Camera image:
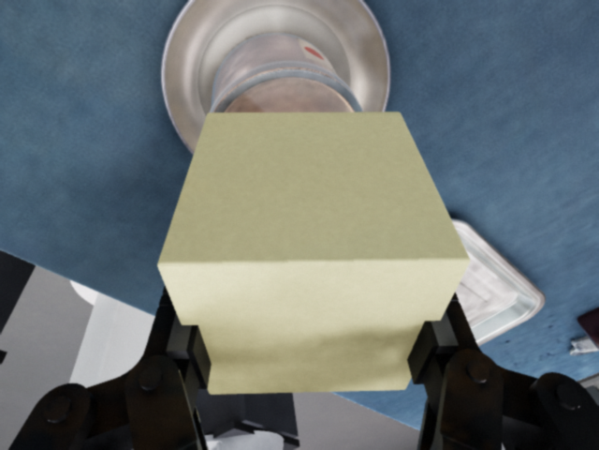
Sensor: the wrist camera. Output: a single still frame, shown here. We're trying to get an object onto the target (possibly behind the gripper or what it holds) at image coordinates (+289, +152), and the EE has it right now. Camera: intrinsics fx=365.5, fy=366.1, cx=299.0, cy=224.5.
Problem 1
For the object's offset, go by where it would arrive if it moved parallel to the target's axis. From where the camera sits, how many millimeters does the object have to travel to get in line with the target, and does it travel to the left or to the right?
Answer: 2 mm, to the left

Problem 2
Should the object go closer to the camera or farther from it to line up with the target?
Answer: Farther

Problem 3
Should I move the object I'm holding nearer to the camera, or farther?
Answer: I should move it farther.

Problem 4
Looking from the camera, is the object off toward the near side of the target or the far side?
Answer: Near side

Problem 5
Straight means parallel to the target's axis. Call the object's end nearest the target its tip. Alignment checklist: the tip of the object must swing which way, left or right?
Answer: left

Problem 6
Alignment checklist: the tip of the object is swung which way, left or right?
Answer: right
